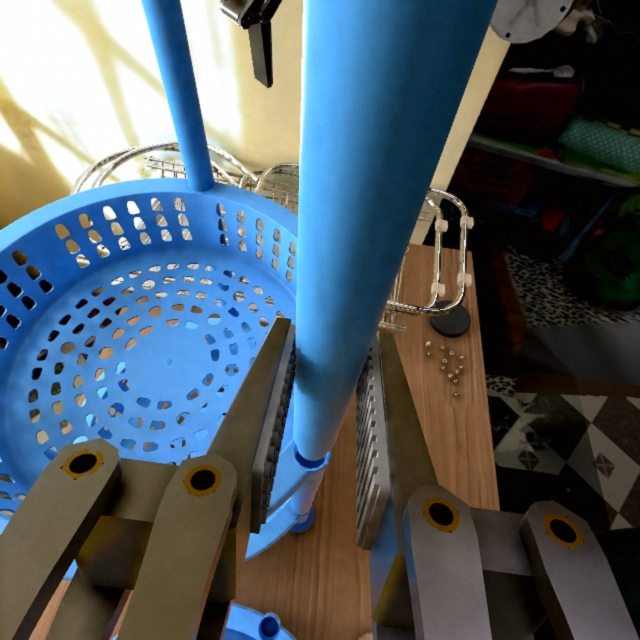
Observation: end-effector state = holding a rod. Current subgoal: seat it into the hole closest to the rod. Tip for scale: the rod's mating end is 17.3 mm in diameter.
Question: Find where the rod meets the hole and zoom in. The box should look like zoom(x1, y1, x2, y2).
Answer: zoom(260, 400, 360, 500)
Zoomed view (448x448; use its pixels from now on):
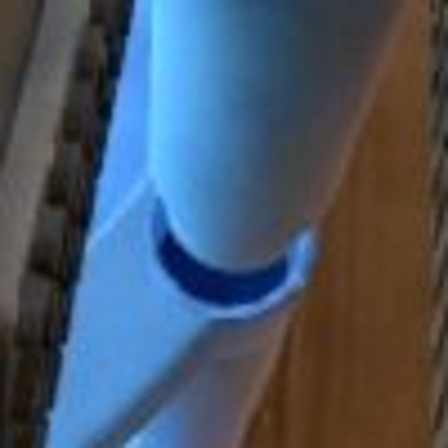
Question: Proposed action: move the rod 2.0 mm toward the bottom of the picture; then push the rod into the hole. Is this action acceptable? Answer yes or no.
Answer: No. That move goes the wrong way. Shift the rod 2.0 mm toward the top of the picture. Then slide it straight in.
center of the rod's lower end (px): [238, 198]
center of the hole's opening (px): [230, 228]
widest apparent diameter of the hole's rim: 154 px
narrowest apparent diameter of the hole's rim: 150 px
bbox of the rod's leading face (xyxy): [165, 126, 311, 274]
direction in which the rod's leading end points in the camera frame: [-0.06, 0.53, 0.85]
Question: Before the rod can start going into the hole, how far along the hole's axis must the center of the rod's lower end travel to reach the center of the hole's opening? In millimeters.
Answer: Can't tell exactly from nearly end-on: about 1 to 27 mm. A look from the side would settle it.
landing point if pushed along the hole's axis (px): [229, 244]
